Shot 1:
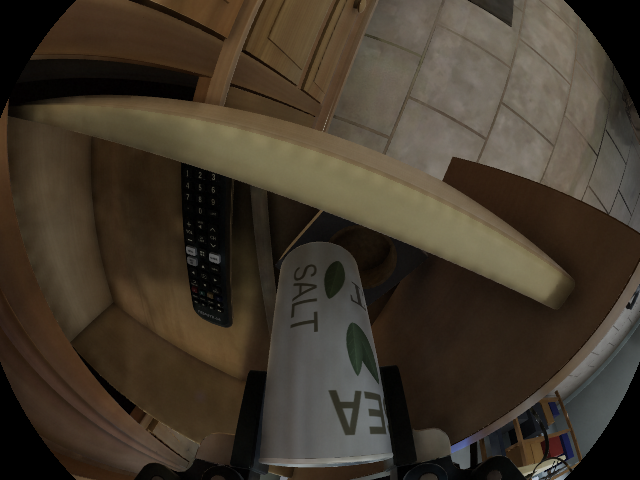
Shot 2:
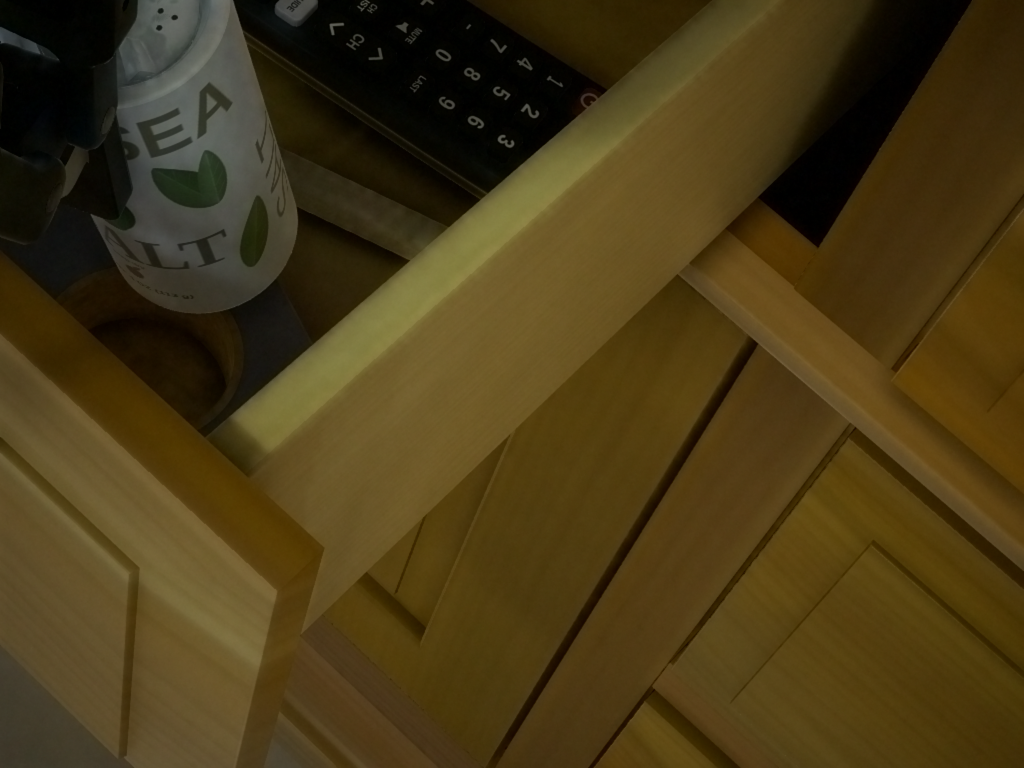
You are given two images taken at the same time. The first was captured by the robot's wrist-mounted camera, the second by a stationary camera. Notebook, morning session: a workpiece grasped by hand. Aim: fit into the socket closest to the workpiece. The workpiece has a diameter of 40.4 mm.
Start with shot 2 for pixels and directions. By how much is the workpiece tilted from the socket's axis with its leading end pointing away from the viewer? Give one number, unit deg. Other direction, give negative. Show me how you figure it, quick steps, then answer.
Leading end at (205, 231)
50 mm back along its center line: (159, 118)
If it were straight, that would be at (222, 92)
The difference has a component of 27.9 px toward the viewer
At about 4.21 px/mm, that's 27.9 / 4.21 = 6.6 mm
Its rear end leans asin(6.6 / 50) = 8° that way, so its leading end points away from the viewer
Answer: 8
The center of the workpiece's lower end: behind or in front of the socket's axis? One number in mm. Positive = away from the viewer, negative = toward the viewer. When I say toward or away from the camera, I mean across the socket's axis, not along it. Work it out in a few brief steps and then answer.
Shot 2: leading end at (205, 231), socket at (140, 352)
Shot 1: leading end at (319, 271), socket at (360, 259)
Let g be the gap along the axis, d the offset away from shot 2's camera, and s the offset to the right in shot 2
s ≈ 11.5 mm
In shot 2 it looks 27.1 mm out along the axis: 0.49 g + 0.87 d - 0.02 s = 27.1
In shot 1 it looks -21.1 mm across the axis (right is positive): -0.93 d - 0.37 s = -21.1
Solving: g = 23.6 mm, d = 18.1 mm
Answer: 18.1
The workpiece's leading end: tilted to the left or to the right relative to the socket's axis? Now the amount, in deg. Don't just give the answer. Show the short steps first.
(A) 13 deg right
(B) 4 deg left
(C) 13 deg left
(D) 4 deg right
Leading end at (205, 231)
50 mm back along its center line: (159, 118)
If it were straight, that would be at (222, 92)
The difference has a component of 59.5 px to the left
At about 5.26 px/mm, that's 59.5 / 5.26 = 11.3 mm
Its rear end leans asin(11.3 / 50) = 13° that way, so its leading end points to the right
Answer: A
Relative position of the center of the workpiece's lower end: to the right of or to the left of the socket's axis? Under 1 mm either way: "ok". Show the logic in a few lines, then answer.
Leading end at (205, 231), socket at (140, 352)
Gap along the axis ≈ 23.8 mm
Pushed straight in, it lands at (199, 287)
Its miss has a component of 52.0 px to the right
Scale that way ≈ 4.54 px/mm
Offset = 52.0 / 4.54 = 11.5 mm
Answer: right
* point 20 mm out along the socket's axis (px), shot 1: (359, 277)
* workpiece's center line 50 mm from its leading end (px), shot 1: (322, 357)
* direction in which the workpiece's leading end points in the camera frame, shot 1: [-0.03, -0.55, 0.83]
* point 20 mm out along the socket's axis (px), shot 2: (143, 306)
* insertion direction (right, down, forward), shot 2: [-0.20, 0.47, 0.86]
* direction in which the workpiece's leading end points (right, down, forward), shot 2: [0.03, 0.36, 0.93]
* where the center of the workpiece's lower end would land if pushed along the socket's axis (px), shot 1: (326, 251)
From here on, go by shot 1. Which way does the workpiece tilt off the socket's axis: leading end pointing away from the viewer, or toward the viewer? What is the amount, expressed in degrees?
toward, 8 deg
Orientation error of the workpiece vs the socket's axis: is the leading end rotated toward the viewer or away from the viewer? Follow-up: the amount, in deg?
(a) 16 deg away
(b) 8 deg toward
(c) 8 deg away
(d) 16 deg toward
b
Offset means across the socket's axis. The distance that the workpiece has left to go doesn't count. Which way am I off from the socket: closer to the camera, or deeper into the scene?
Closer to the camera.
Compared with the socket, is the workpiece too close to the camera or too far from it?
Too close
